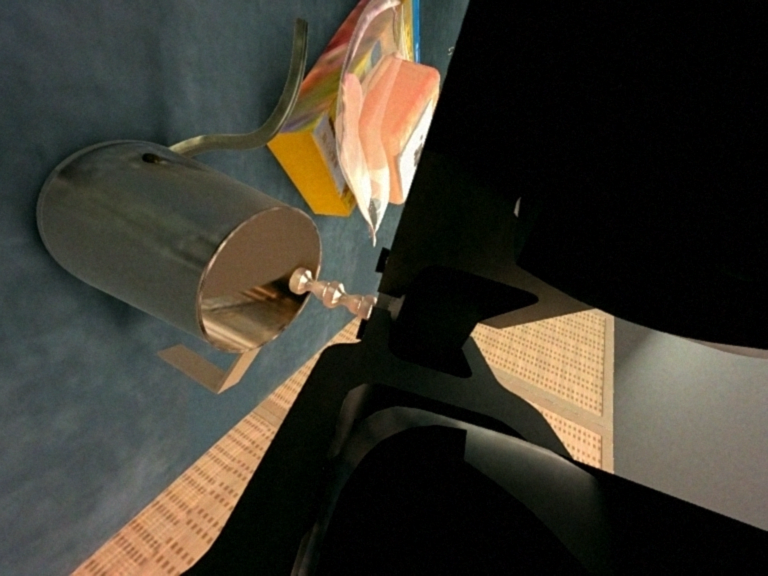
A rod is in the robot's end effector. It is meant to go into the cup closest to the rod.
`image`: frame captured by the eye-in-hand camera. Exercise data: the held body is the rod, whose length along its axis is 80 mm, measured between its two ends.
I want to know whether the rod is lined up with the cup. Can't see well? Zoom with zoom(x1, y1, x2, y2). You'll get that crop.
zoom(140, 180, 460, 500)
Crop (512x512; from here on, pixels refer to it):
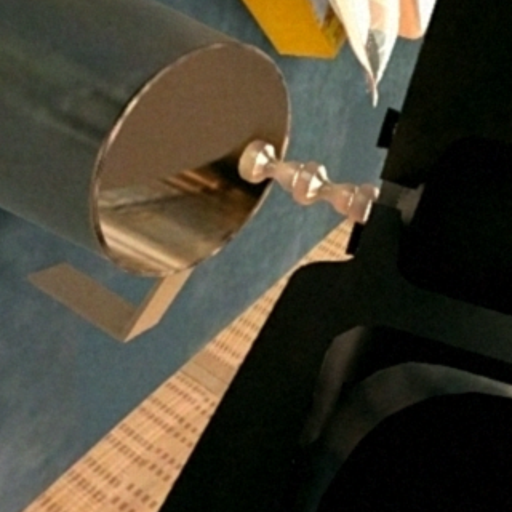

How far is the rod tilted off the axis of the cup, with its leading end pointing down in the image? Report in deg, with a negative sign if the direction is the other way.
3.1

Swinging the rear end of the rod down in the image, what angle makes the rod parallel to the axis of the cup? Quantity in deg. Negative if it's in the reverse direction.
3.1
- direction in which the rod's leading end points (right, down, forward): [-0.92, -0.36, 0.15]

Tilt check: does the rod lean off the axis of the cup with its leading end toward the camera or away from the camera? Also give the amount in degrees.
toward, 6.4°

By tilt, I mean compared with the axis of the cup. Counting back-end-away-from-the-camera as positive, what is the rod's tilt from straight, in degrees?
6.4 degrees
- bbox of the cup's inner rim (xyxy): [100, 49, 288, 272]
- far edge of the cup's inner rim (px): [269, 187]

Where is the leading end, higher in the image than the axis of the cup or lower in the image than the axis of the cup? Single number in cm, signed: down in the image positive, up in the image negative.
-0.54

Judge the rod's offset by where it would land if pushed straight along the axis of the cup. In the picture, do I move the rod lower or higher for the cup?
Move it lower in the picture.
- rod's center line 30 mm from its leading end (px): [348, 199]
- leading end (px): [250, 158]
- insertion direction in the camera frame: [-0.88, -0.39, 0.26]
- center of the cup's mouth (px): [215, 164]
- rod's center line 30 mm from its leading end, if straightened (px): [343, 202]

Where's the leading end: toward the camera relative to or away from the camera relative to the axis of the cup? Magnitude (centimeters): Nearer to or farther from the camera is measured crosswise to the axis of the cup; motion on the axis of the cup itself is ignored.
away, 0.40 cm
